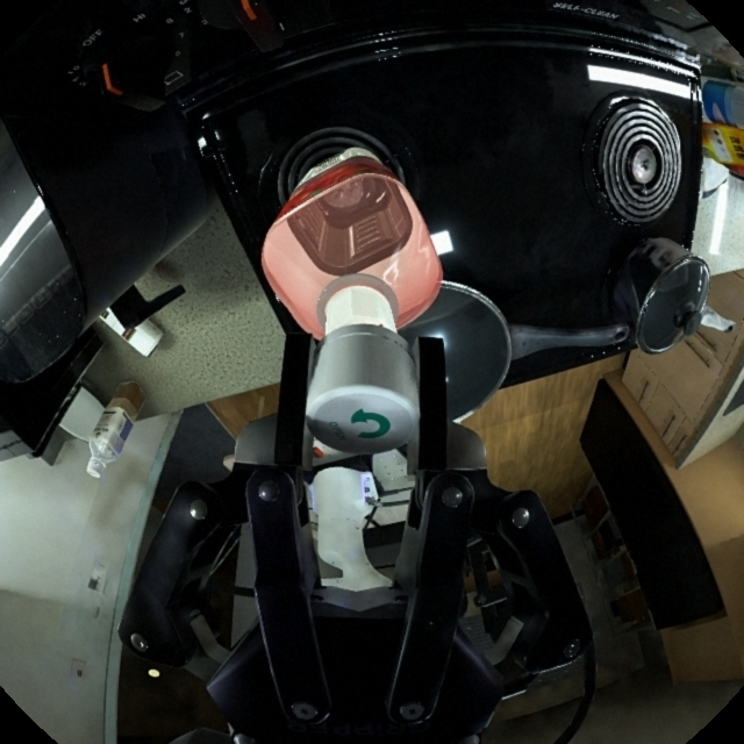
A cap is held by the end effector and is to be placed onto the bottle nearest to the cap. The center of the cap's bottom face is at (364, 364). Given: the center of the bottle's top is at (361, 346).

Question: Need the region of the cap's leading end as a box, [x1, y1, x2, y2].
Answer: [312, 323, 415, 398]
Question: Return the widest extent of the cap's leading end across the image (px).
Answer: 102
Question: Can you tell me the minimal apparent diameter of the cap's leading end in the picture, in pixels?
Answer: 75
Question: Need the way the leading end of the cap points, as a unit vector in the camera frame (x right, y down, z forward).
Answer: [0.00, -0.71, 0.71]
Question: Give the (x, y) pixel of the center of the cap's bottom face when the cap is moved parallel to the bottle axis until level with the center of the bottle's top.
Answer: (361, 336)
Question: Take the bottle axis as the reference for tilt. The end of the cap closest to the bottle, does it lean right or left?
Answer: It leans right.
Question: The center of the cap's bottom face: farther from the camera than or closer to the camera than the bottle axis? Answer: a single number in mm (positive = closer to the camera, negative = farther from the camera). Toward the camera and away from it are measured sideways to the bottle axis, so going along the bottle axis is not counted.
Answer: 4.0
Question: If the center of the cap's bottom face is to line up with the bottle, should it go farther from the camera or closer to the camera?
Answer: farther
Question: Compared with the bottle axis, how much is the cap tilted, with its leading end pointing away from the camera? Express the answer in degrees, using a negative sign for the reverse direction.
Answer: -3.8
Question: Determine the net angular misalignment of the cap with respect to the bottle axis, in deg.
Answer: 5.9
